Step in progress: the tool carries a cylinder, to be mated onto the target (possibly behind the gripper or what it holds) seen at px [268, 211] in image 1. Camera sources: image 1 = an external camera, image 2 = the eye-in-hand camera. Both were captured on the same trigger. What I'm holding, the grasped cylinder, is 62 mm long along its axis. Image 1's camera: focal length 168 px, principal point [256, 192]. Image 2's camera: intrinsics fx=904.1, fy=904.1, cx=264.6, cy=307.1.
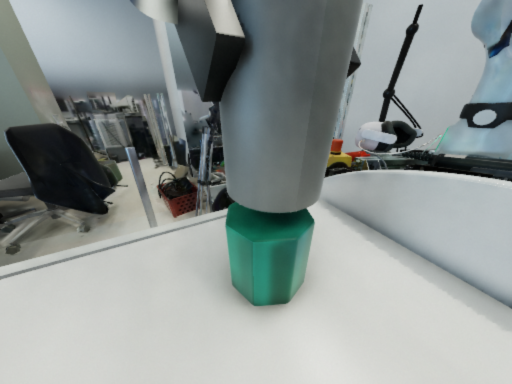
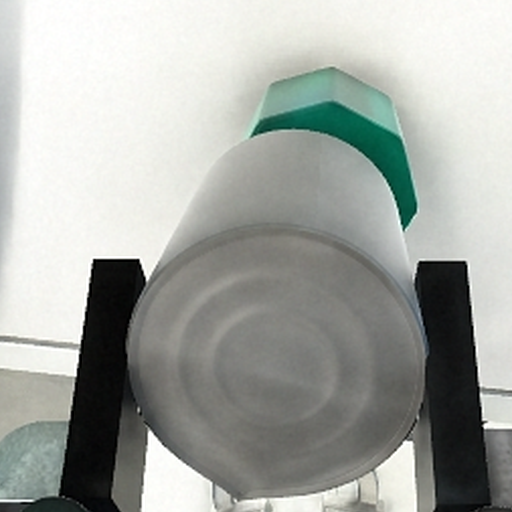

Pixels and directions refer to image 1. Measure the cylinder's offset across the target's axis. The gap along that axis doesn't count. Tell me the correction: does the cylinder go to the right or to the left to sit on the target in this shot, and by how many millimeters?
To the left, 1.6 millimeters
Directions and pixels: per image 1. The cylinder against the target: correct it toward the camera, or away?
toward the camera
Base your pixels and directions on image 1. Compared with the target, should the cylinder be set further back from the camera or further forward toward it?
Further forward
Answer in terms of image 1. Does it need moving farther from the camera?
No.
